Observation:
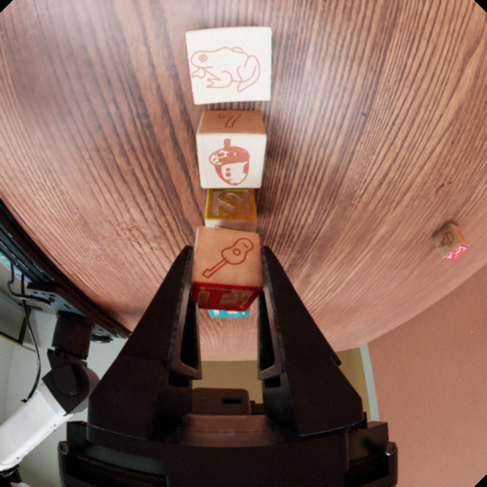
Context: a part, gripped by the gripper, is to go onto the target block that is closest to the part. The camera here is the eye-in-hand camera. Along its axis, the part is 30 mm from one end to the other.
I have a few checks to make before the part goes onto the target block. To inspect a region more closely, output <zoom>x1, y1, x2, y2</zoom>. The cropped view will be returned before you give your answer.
<zoom>130, 150, 320, 340</zoom>
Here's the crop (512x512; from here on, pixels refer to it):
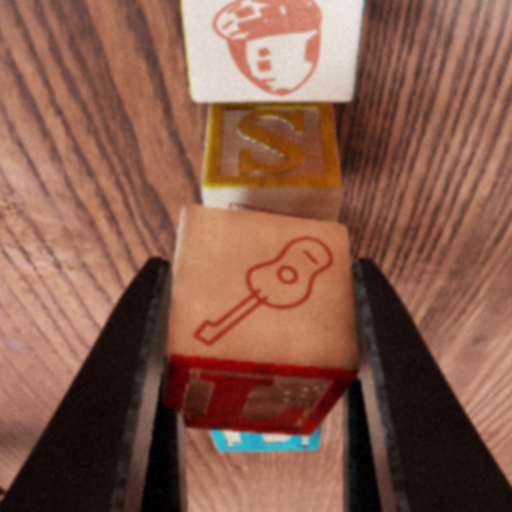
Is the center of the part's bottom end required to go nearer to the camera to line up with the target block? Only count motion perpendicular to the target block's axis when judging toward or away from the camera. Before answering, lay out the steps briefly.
Leading end at (251, 260), target block at (271, 232)
Gap along the axis ≈ 17.0 mm
Pushed straight on, it lands at (252, 194)
Its miss has a component of 38.3 px nearer to the camera
Scale that way ≈ 2.97 px/mm
Offset = 38.3 / 2.97 = 12.9 mm
So: no
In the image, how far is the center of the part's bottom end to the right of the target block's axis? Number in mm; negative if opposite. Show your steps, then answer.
Leading end at (251, 260), target block at (271, 232)
Gap along the axis ≈ 17.0 mm
Pushed straight on, it lands at (252, 194)
Its miss has a component of 19.1 px to the left
Scale that way ≈ 4.58 px/mm
Offset = 19.1 / 4.58 = 4.2 mm
So: -4.2
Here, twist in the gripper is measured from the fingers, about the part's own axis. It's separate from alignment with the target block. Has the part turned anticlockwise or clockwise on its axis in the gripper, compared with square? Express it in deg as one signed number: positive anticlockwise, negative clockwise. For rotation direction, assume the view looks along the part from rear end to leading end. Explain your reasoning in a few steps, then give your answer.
Across its leading end, its midline runs from (175, 250) to (326, 268)
Square in the fingers, that would run from (175, 260) to (328, 259)
So it's rolled about 12° clockwise
So: -12
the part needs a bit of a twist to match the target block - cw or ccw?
ccw
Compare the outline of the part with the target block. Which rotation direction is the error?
Clockwise
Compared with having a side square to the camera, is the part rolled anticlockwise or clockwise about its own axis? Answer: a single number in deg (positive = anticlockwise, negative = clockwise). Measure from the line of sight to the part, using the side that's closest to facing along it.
-10
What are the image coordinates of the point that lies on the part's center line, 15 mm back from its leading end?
(251, 327)
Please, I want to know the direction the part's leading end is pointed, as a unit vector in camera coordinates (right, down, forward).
[-0.04, -0.80, 0.60]
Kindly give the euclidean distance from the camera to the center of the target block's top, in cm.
14.1 cm
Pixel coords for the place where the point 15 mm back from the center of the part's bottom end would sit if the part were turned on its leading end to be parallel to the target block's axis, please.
(251, 327)
